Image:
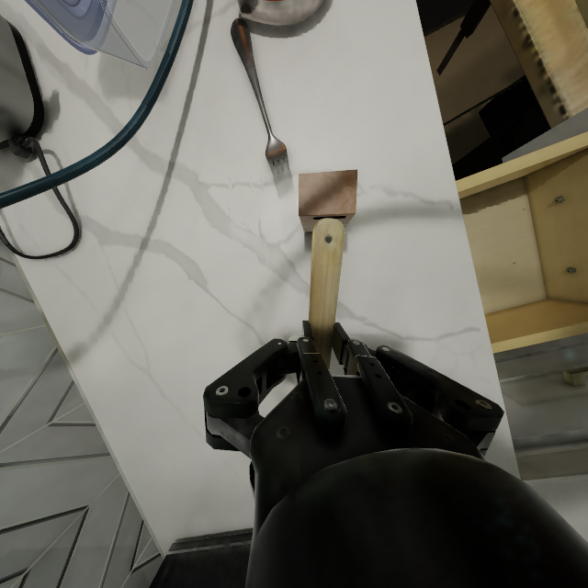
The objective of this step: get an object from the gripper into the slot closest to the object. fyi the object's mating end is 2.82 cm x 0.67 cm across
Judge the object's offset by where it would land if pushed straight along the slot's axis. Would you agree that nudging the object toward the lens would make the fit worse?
Yes

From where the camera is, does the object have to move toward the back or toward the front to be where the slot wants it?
back

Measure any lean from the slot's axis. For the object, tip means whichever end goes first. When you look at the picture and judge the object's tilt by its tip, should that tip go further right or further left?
The tip should go further left.
